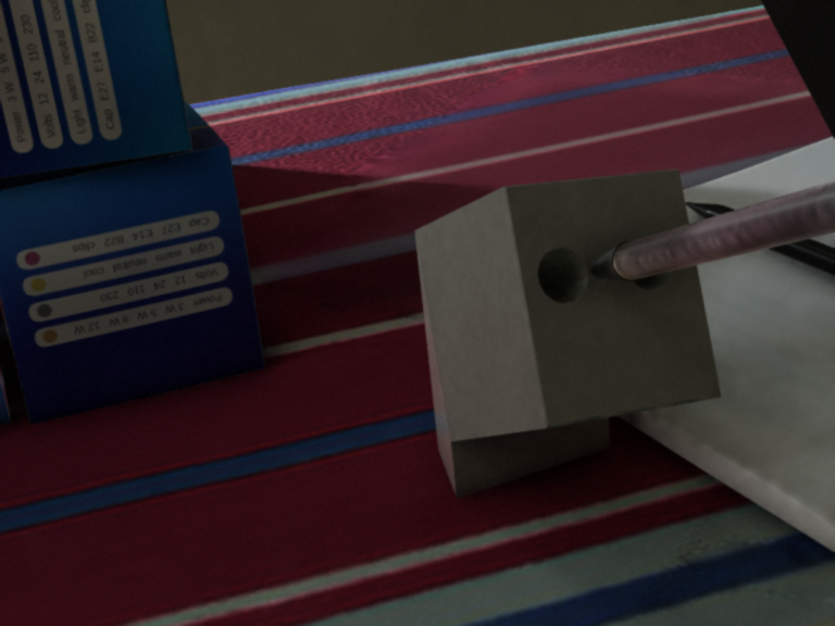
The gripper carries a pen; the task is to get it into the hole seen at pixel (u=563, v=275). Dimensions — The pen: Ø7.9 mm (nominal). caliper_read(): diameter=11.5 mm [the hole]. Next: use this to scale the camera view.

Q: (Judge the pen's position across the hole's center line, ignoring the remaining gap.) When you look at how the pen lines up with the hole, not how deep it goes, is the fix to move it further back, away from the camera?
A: No
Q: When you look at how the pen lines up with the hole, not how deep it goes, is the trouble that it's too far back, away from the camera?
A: Yes
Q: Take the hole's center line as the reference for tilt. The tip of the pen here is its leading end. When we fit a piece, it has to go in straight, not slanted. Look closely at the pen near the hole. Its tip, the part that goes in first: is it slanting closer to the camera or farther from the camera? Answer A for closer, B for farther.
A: B
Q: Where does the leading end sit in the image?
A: (598, 269)
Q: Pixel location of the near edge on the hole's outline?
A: (539, 283)
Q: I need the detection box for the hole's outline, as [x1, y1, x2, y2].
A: [538, 247, 587, 302]
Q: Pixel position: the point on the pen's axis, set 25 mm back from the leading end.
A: (647, 256)
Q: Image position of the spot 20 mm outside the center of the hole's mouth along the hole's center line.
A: (612, 258)
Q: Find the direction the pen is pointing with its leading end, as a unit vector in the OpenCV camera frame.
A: [-0.26, 0.07, 0.96]
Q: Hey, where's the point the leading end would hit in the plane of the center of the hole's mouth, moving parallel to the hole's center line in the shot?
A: (595, 270)
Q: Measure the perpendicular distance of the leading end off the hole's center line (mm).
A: 7.7
